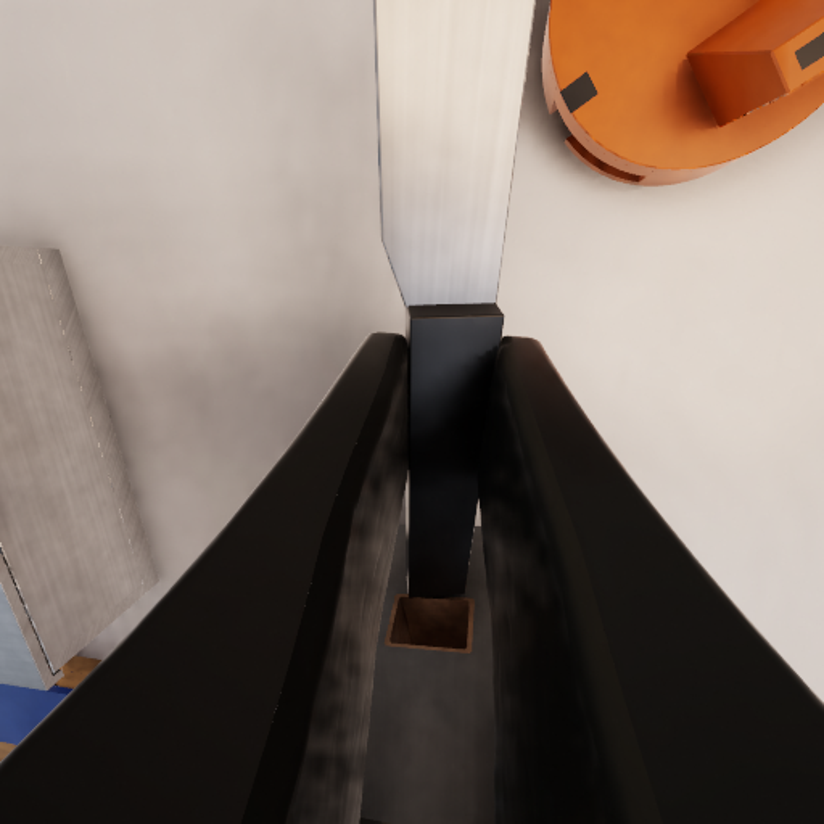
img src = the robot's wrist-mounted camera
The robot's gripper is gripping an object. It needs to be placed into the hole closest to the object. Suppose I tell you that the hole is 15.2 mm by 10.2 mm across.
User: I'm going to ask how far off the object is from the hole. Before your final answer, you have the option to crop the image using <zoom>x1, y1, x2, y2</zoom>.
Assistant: <zoom>330, 370, 640, 680</zoom>
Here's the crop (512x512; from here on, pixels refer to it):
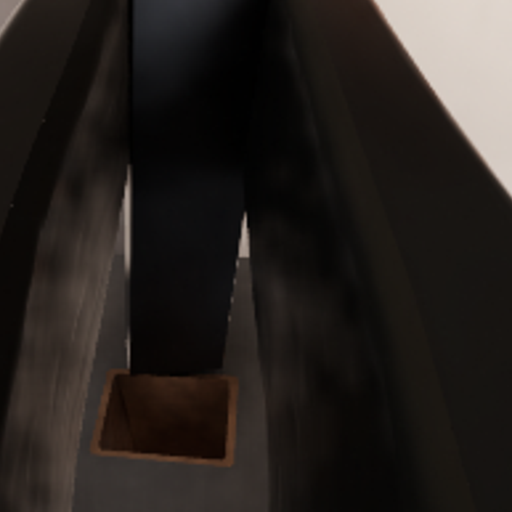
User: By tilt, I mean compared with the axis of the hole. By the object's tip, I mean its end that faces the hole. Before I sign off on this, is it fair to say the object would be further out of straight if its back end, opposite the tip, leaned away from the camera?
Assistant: No
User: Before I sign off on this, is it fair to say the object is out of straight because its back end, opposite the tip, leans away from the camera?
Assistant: No
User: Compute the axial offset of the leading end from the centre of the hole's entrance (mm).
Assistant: 1.7
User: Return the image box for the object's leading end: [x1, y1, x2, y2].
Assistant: [125, 321, 223, 377]
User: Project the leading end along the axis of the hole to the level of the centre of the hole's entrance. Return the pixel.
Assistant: [174, 356]
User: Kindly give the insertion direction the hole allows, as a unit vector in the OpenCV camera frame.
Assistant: [0.15, 0.85, 0.51]
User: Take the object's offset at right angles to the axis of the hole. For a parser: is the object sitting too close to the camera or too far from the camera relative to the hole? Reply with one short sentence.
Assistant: It is too far from the camera.
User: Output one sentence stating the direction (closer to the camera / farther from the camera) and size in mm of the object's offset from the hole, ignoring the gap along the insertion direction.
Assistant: The object is 7.6 mm farther from the camera.
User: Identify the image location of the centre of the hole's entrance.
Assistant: [166, 413]
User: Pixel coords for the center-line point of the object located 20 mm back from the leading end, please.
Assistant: [179, 247]
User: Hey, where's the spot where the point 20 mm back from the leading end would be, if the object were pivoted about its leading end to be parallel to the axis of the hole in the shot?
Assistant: [151, 237]
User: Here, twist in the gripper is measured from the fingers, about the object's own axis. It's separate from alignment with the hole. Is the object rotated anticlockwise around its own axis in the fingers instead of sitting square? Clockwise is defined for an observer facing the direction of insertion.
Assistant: Yes
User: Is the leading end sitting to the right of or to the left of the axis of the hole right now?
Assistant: Right
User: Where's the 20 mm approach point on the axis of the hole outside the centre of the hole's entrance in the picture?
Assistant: [141, 303]
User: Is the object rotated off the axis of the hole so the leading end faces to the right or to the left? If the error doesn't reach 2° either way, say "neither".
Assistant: Left
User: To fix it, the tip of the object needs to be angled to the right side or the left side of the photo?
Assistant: It needs to be angled to the right side.
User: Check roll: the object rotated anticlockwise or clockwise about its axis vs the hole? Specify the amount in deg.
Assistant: 15° anticlockwise
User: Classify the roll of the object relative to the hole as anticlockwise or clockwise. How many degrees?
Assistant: 15° anticlockwise
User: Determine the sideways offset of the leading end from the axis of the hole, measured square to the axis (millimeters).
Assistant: 8.0
